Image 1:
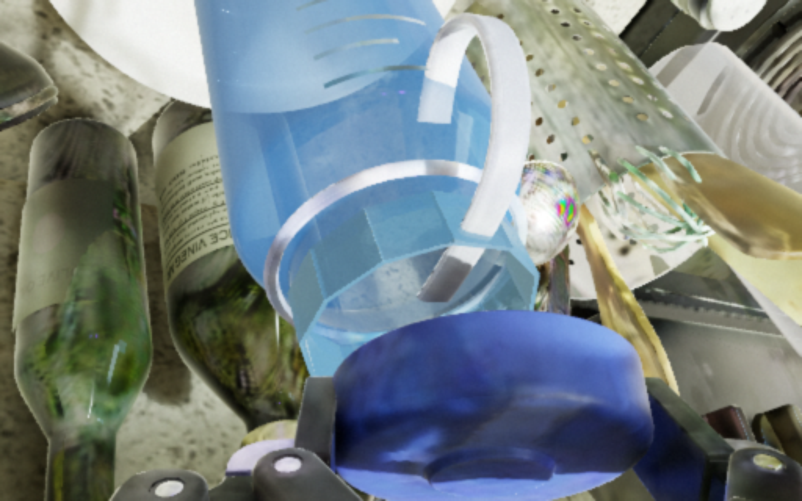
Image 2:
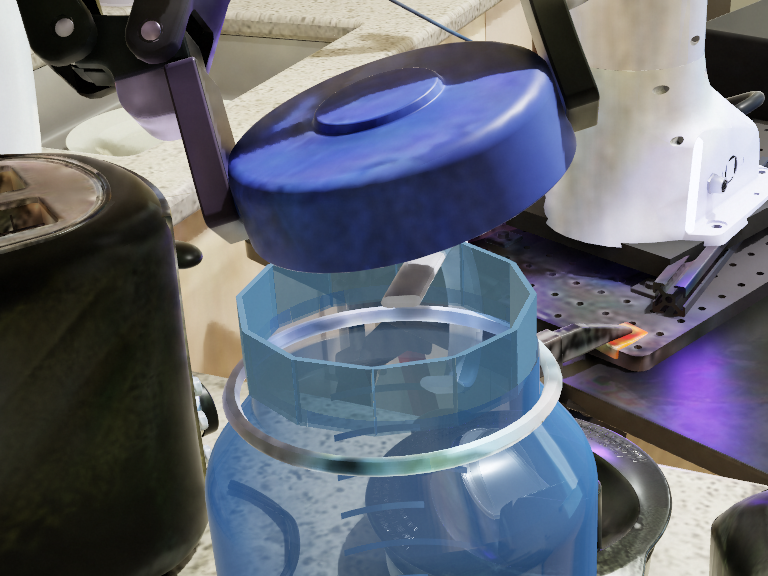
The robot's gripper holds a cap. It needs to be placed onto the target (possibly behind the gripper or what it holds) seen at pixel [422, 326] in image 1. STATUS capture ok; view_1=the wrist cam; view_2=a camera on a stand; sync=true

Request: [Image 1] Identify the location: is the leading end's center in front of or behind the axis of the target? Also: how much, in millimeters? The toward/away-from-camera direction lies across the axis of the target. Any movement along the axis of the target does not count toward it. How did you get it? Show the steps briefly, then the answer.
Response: Image 1: leading end at (484, 383), target at (422, 326)
Image 2: leading end at (412, 188), target at (383, 295)
Let g be the gap along the axis, d the offset away from image 1's camera, and s the offset to the right in image 1
s ≈ 9.1 mm
In image 1 it looks 18.0 mm out along the axis: 0.86 g + 0.51 d - 0.02 s = 18.0
In image 2 it looks 23.1 mm out along the axis: 0.9 g - 0.42 d + 0.15 s = 23.1
Solving: g = 22.8 mm, d = -2.8 mm
=> in front, 2.8 mm
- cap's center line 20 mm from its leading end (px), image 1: (492, 465)
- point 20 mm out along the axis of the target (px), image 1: (447, 391)
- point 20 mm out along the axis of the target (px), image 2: (379, 212)
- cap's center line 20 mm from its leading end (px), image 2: (384, 106)
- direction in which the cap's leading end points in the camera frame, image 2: [0.31, 0.82, 0.48]
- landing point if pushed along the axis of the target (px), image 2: (416, 282)
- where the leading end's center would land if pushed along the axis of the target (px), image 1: (452, 308)

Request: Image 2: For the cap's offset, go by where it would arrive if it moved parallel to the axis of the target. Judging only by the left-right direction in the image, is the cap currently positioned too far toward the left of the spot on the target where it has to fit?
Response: No

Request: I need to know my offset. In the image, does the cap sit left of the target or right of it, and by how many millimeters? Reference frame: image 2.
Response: Right of it, 7.5 mm
